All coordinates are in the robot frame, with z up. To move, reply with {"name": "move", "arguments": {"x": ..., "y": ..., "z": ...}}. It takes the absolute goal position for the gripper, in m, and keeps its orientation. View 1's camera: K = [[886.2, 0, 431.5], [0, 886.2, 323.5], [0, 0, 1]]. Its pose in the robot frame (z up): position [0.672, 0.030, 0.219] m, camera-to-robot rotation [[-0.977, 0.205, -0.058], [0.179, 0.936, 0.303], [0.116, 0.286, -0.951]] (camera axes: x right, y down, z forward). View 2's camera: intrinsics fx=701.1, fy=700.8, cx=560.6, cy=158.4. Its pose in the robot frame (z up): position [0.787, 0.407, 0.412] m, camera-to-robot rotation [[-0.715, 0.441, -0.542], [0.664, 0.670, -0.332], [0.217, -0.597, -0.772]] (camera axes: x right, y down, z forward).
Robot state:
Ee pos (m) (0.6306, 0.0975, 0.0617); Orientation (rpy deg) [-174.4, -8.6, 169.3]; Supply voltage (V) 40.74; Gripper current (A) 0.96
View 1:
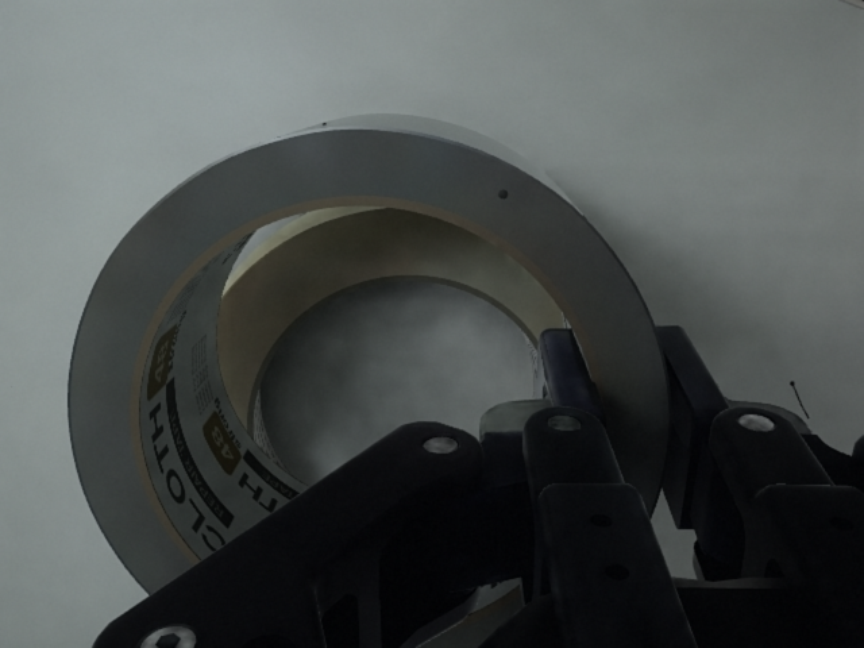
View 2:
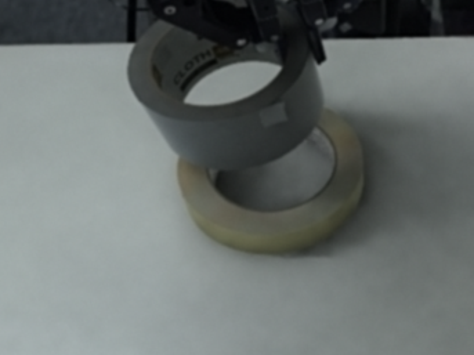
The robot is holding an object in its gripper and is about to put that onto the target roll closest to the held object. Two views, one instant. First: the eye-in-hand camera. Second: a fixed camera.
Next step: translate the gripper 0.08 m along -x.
{"name": "move", "arguments": {"x": 0.5506, "y": 0.0975, "z": 0.0617}}

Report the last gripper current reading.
0.96 A

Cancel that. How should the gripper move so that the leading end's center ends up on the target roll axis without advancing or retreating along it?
{"name": "move", "arguments": {"x": 0.6304, "y": 0.1285, "z": 0.0617}}
